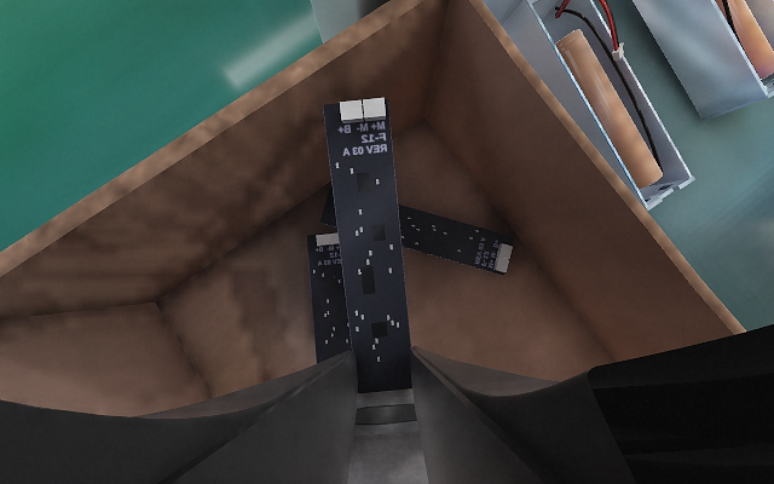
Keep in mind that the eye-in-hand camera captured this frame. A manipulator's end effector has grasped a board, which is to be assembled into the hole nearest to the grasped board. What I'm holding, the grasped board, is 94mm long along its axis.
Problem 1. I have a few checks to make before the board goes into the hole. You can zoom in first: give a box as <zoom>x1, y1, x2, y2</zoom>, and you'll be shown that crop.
<zoom>270, 140, 600, 470</zoom>
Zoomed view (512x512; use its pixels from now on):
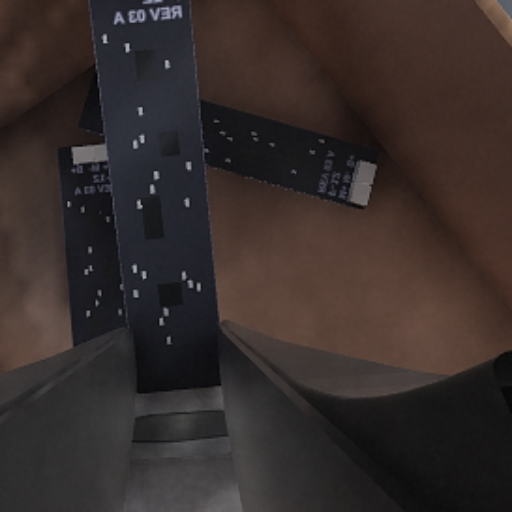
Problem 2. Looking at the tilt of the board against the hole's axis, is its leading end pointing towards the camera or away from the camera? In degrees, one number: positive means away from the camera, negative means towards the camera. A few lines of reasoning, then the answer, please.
Leading end at (180, 388)
50 mm back along its center line: (157, 164)
If it were straight, that would be at (162, 167)
The difference has a component of 4.5 px away from the camera
At about 1.09 px/mm, that's 4.5 / 1.09 = 4.1 mm
Its tail end leans asin(4.1 / 50) = 5° that way, so its leading end points towards the camera
=> -5
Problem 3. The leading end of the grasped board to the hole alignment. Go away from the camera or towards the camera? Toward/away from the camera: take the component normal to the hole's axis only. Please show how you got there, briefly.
Leading end at (180, 388), hole at (184, 426)
Gap along the axis ≈ 1.7 mm
Pushed straight in, it lands at (181, 395)
Its miss has a component of 30.9 px away from the camera
Scale that way ≈ 3.53 px/mm
Offset = 30.9 / 3.53 = 8.8 mm
=> Towards
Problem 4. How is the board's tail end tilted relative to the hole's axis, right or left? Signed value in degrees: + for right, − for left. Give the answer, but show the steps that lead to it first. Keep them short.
Leading end at (180, 388)
50 mm back along its center line: (157, 164)
If it were straight, that would be at (162, 167)
The difference has a component of 4.8 px left
At about 4.95 px/mm, that's 4.8 / 4.95 = 1.0 mm
Its tail end leans asin(1.0 / 50) = 1° that way, so its leading end points right
=> -1
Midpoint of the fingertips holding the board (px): (172, 341)
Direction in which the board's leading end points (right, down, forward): [0.10, 0.99, 0.13]
